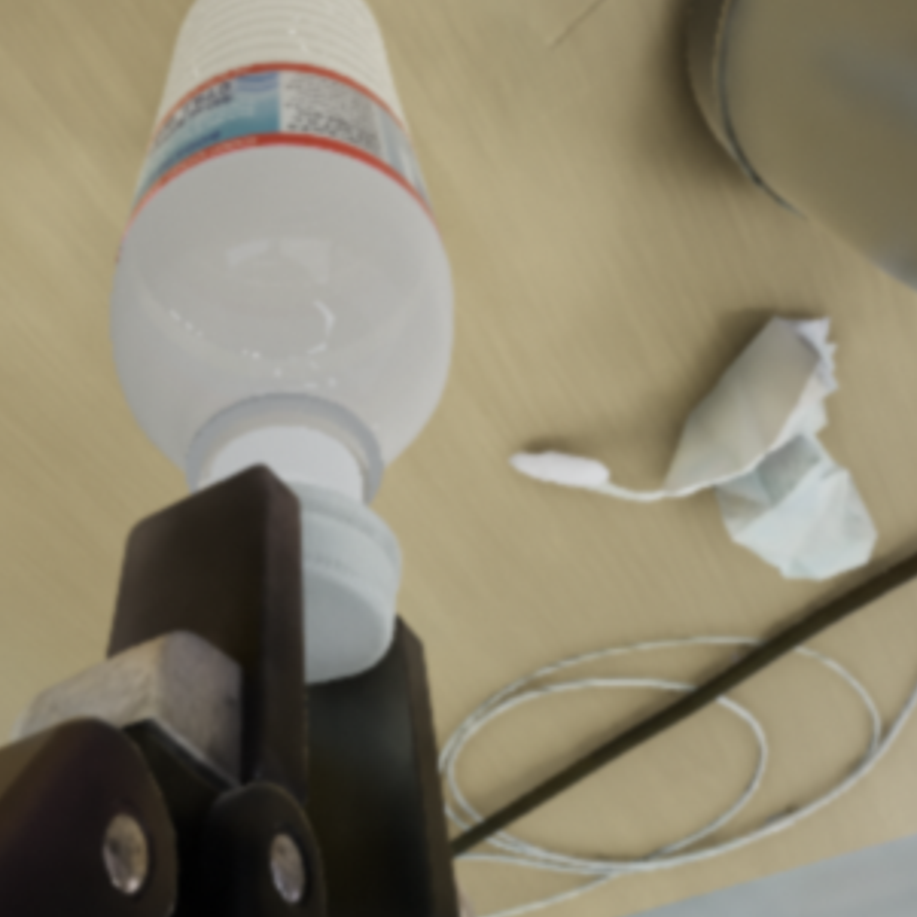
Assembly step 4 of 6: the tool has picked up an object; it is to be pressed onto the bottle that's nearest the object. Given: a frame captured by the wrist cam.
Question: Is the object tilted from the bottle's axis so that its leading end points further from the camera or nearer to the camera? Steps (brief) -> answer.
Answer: If it were straight, the object would be seen about 50° from end-on
It's seen about 55° from end-on
Its rear end leans 55 - 50 = 5° further from the camera, so its leading end points nearer to the camera
Answer: Nearer
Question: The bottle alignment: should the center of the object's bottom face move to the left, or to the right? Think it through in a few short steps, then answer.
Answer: Leading end at [296, 550], bottle at [285, 531]
Gap along the axis ≈ 3.2 mm
Pushed straight on, it lands at [296, 531]
Its miss has a component of 10.9 px to the right
Scale that way ≈ 7.26 px/mm
Offset = 10.9 / 7.26 = 1.5 mm
Answer: Left
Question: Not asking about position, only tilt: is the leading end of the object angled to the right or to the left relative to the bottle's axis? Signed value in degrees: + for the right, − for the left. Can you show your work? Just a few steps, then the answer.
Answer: Leading end at [296, 550]
10 mm back along its center line: [286, 617]
If it were straight, that would be at [298, 614]
The difference has a component of 12.1 px to the left
At about 7.96 px/mm, that's 12.1 / 7.96 = 1.5 mm
Its rear end leans asin(1.5 / 10) = 9° that way, so its leading end points to the right
Answer: +9
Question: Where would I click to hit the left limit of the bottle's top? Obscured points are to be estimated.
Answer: [203, 533]
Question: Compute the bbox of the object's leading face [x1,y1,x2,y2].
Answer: [194, 480, 400, 611]
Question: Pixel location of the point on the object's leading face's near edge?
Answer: [294, 480]
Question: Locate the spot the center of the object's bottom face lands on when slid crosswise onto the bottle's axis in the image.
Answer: [285, 550]
